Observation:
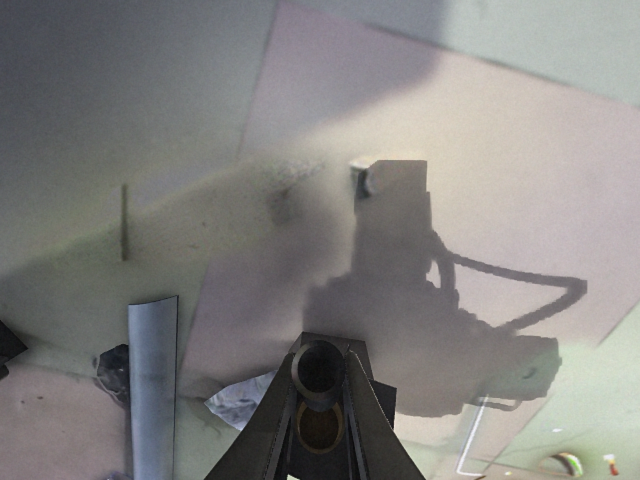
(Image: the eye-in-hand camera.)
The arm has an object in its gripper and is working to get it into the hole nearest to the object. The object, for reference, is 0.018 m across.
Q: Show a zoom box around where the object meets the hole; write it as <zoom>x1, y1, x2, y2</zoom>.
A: <zoom>220, 290, 410, 480</zoom>
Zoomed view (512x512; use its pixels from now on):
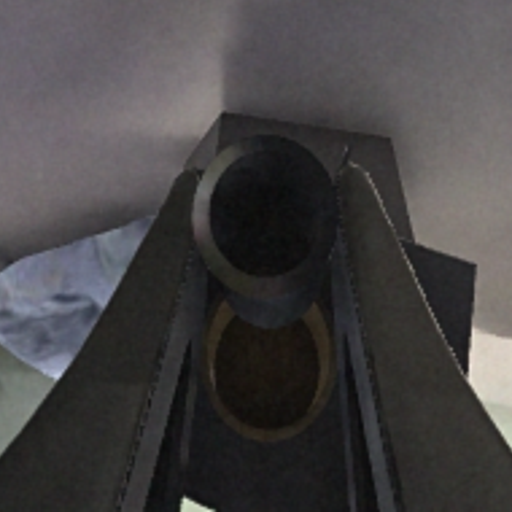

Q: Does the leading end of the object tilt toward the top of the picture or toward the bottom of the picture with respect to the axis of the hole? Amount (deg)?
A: Up, 3°

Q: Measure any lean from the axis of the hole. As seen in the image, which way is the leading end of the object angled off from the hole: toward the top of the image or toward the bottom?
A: top

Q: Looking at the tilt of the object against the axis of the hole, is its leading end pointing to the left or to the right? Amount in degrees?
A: Right, 2°

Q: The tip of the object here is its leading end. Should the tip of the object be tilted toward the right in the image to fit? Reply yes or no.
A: no

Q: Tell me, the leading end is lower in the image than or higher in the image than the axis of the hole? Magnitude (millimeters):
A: Higher, 11.3 mm

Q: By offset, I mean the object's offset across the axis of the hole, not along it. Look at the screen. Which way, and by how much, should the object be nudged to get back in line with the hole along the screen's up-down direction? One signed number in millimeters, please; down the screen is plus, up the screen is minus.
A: +11.3 mm

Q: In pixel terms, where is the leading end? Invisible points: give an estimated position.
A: (270, 261)

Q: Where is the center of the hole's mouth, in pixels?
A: (268, 347)

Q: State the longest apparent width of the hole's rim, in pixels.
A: 154 px

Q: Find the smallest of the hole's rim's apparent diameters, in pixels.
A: 122 px

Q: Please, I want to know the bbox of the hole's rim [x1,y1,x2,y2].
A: [207, 276, 329, 429]

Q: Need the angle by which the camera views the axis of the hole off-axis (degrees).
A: 7°

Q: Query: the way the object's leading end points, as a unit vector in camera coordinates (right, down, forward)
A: [0.02, 0.65, 0.76]

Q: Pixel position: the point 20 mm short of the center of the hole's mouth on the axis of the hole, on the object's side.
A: (271, 326)

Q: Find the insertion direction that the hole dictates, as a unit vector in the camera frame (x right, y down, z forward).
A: [-0.02, 0.69, 0.72]

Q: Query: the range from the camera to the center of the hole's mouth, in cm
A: 12.3 cm

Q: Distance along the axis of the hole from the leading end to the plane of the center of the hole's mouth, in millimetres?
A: Can't tell exactly when looking along the axis: about 0 to 11 mm. A side view would help.

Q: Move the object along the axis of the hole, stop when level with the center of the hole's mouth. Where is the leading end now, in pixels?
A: (270, 263)
